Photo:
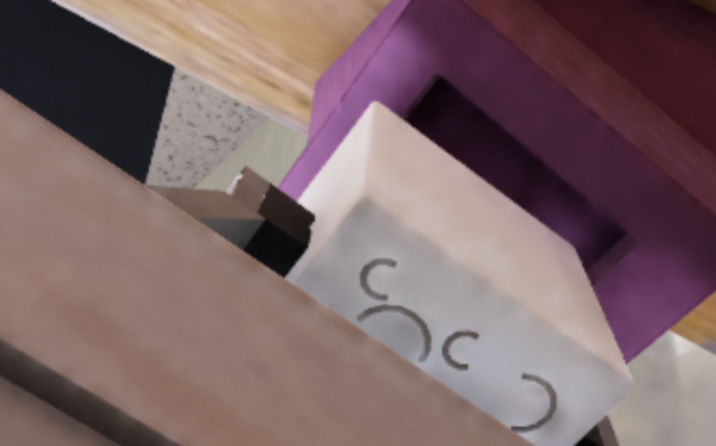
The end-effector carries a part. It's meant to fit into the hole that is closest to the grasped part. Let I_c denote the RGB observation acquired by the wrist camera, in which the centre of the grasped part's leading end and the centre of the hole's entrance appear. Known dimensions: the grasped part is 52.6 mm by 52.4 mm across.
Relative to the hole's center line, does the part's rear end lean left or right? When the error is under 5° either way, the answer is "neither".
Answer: right

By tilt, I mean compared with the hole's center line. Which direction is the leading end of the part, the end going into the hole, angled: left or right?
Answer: left

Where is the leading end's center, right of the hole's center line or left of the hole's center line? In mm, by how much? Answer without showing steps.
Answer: left, 8.3 mm

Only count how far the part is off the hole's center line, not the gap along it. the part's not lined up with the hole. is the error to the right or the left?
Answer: to the left

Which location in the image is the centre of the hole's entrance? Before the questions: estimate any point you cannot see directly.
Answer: (457, 245)

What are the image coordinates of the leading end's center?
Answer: (399, 268)

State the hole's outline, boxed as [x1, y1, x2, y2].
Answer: [300, 71, 639, 394]

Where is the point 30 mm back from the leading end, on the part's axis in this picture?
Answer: (399, 338)

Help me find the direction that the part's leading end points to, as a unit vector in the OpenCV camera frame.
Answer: [0.04, -0.43, 0.90]

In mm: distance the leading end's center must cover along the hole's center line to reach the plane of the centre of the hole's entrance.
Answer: 16.5 mm

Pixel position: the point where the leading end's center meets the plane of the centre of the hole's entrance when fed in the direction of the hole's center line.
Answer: (421, 238)

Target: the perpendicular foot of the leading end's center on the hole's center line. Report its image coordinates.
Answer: (437, 276)

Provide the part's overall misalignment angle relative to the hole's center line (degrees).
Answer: 17.6°
